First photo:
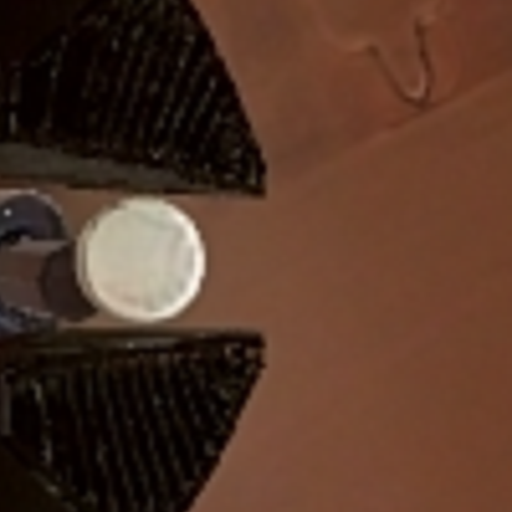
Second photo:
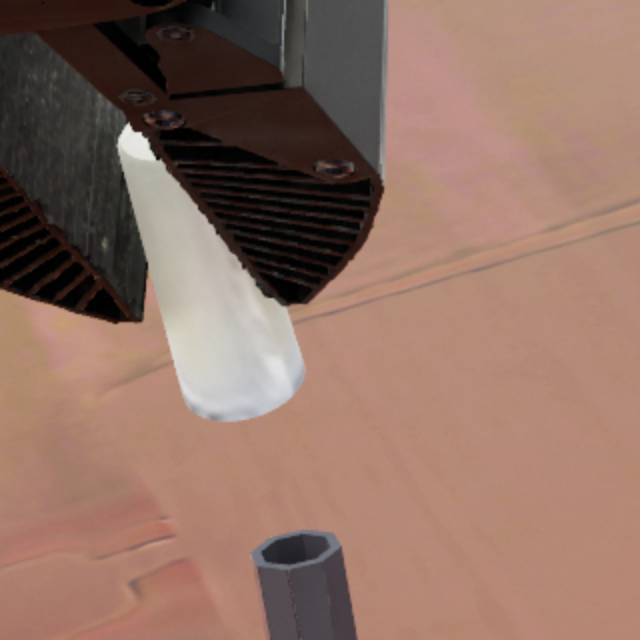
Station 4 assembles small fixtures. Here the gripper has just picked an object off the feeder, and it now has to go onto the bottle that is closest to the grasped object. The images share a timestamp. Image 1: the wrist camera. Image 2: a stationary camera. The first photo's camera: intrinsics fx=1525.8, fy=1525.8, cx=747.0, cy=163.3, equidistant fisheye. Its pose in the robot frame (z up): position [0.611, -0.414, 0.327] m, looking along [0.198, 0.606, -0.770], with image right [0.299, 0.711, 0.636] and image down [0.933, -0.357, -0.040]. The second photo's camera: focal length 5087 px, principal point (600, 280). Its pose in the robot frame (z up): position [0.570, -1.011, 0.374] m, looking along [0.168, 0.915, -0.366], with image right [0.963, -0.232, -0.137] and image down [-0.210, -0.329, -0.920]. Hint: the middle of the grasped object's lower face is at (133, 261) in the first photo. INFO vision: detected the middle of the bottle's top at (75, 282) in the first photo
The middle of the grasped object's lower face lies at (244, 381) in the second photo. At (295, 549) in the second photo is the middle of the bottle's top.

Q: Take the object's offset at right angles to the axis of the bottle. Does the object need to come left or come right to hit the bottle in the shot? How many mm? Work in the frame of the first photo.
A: Left, 2.5 mm
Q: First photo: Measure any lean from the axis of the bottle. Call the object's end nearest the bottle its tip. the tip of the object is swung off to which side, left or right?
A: right
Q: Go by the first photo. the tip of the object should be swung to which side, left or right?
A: left
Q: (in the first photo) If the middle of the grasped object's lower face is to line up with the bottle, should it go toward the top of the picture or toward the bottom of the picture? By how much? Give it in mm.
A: 3.9 mm down
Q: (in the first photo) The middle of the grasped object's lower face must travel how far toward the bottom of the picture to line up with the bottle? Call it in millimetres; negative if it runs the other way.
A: 3.9
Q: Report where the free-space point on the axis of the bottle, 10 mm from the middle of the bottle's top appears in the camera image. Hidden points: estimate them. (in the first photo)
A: (91, 284)
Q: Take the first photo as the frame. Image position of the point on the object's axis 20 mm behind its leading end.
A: (137, 261)
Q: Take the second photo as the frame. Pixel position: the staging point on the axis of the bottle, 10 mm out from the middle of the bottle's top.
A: (284, 484)
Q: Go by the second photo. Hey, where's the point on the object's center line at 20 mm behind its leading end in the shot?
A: (210, 268)
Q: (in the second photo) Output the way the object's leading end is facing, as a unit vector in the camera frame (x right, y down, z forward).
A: [0.19, 0.79, 0.58]
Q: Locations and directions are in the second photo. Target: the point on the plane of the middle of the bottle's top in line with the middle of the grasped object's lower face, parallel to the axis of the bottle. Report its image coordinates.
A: (273, 543)
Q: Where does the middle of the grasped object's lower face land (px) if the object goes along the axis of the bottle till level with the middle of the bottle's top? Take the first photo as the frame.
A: (90, 258)
